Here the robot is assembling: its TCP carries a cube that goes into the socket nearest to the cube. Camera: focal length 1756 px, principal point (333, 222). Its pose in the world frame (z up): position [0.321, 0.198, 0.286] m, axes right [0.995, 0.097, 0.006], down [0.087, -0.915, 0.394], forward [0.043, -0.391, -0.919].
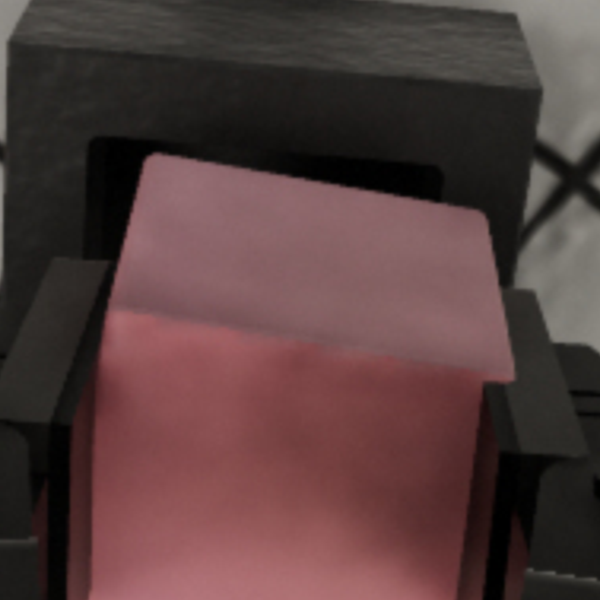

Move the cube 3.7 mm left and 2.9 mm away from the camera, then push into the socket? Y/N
No. Twist the cube 5 degrees counterclockwise, as seen from its back end. Then make that move, and guide it straight in.

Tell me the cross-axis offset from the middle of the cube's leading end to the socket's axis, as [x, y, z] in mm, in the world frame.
[-3.6, -3.0, 0.0]

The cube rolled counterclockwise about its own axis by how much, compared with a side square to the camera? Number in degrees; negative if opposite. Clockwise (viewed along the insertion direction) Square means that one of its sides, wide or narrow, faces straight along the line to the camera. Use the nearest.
-8

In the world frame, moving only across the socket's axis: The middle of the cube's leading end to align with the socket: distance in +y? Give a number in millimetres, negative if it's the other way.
-3.0

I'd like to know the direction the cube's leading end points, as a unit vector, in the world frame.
[0.00, 0.03, -1.00]

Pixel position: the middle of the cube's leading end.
(288, 324)

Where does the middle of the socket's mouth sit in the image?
(253, 306)

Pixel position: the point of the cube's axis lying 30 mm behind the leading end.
(280, 496)

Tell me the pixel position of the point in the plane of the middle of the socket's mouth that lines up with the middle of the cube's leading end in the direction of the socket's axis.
(290, 283)

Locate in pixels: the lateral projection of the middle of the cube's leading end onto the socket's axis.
(250, 349)
